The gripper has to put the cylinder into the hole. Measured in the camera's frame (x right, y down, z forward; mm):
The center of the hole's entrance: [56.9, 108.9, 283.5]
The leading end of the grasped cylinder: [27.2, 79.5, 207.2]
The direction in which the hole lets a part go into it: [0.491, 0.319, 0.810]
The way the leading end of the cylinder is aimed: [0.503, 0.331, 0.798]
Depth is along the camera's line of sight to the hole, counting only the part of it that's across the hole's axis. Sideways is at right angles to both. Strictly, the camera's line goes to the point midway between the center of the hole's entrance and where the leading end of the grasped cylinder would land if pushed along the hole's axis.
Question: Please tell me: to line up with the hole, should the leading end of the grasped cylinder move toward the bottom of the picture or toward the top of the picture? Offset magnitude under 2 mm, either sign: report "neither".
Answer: neither
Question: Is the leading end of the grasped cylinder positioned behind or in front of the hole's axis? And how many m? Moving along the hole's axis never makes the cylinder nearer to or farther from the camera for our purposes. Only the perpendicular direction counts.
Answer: In front, 0.0144 m
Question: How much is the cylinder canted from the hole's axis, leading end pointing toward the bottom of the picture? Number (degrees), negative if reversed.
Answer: 1
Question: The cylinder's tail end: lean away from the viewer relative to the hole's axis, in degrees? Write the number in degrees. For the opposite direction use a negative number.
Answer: 1
